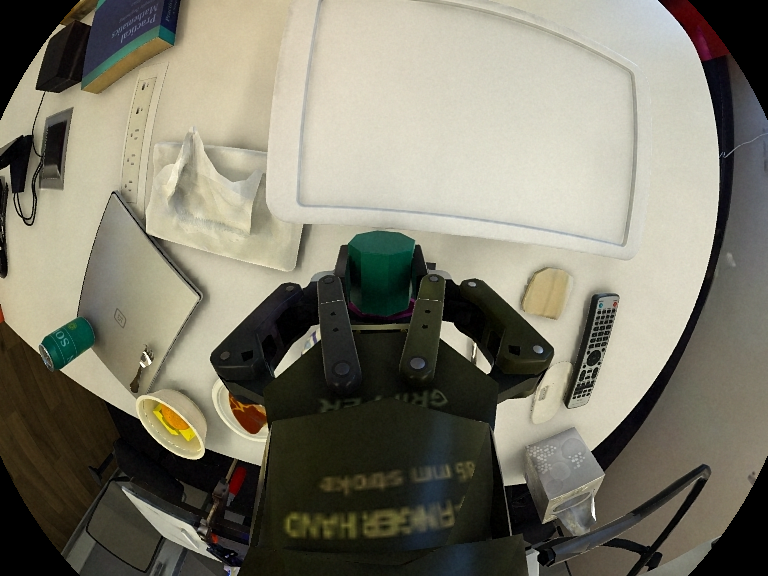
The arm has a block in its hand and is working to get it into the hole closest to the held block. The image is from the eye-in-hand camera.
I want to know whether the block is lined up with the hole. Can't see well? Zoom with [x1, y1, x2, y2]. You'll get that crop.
[280, 200, 430, 350]
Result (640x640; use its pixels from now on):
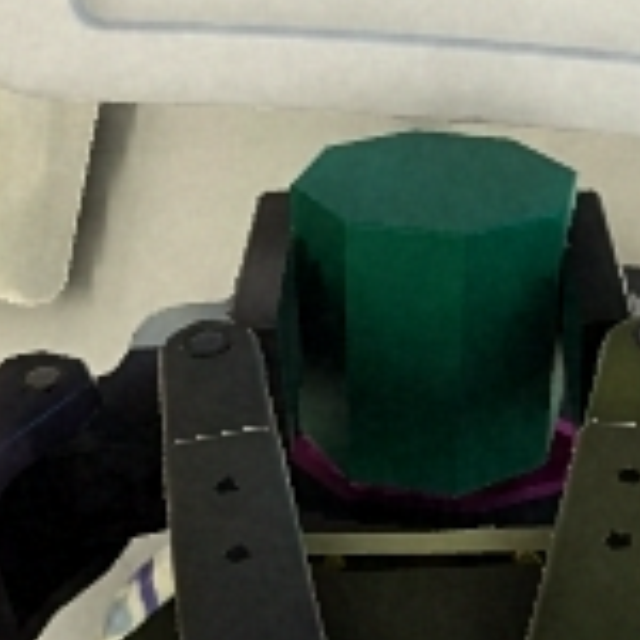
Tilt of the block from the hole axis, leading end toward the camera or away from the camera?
Away
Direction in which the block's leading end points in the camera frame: [-0.02, 0.86, 0.51]
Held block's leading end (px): (431, 421)
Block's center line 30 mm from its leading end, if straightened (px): (435, 228)
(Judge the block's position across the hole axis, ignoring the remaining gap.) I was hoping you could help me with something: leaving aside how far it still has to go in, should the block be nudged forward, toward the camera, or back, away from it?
back
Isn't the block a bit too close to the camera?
Yes
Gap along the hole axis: 0.0078 m
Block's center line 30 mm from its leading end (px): (435, 241)
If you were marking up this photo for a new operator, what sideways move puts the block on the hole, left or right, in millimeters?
Right, 1.8 mm
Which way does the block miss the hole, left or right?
left
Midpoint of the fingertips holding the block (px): (434, 247)
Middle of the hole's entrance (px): (443, 445)
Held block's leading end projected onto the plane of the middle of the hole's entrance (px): (430, 468)
